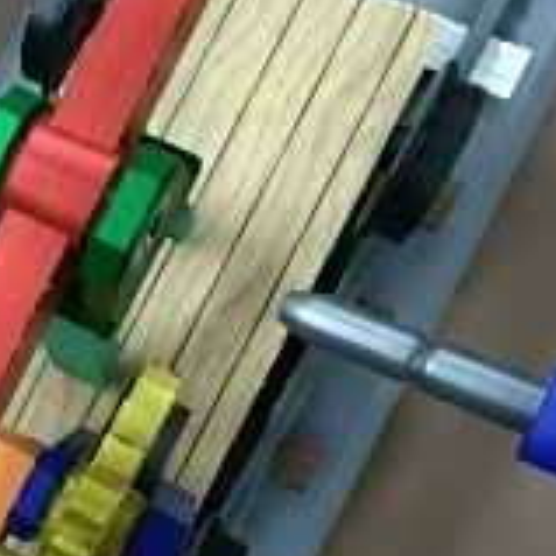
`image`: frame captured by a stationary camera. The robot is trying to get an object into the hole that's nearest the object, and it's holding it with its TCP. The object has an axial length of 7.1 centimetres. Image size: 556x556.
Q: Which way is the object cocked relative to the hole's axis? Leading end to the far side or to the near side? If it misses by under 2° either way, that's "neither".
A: far side
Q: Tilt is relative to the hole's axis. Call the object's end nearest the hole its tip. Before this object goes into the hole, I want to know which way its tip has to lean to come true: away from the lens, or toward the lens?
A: Toward the lens
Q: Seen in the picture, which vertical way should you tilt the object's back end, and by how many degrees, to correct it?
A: Down, 3°
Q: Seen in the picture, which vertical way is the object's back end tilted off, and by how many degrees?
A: Up, 3°
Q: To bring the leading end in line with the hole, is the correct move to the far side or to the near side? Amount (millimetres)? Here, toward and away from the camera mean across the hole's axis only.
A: Unclear from this view: probably between 6.0 mm to the near side and 14.0 mm to the far side. A closer look or another angle would help.
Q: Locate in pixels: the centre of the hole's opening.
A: [150, 231]
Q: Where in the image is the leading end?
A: [284, 305]
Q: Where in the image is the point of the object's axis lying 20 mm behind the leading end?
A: [438, 368]
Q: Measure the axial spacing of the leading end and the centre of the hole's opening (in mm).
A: 20.2
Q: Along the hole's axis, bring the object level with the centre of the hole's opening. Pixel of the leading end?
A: [147, 240]
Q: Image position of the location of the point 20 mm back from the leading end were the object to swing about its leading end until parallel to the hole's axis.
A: [432, 375]
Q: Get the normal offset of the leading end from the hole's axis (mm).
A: 1.9
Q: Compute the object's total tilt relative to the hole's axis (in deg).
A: 14
